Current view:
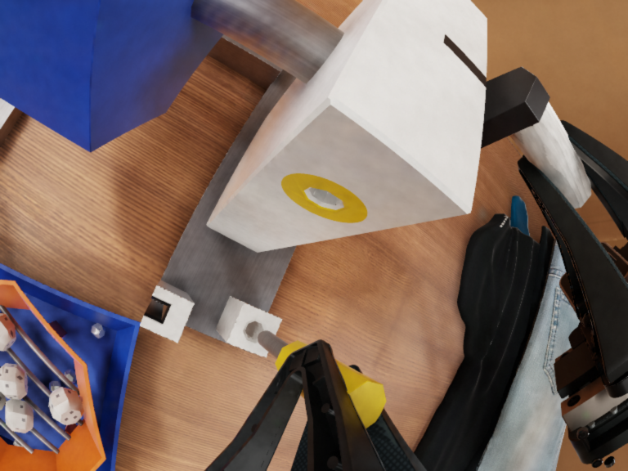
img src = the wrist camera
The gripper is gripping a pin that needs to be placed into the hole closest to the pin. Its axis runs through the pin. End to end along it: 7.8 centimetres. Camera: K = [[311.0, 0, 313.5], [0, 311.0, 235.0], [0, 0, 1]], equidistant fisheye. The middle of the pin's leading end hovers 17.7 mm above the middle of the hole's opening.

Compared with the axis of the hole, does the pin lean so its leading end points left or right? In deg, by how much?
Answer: 4° left

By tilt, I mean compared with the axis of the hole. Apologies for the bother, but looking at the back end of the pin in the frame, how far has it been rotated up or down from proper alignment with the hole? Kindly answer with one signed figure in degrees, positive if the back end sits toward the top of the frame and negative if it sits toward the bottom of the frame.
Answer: -5°
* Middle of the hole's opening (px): (255, 330)
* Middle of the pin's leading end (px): (261, 335)
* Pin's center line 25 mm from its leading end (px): (283, 352)
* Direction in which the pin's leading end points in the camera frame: [-0.50, 0.01, 0.87]
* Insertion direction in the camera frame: [-0.45, 0.10, 0.89]
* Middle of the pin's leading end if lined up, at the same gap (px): (265, 337)
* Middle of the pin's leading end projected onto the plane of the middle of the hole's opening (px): (252, 329)
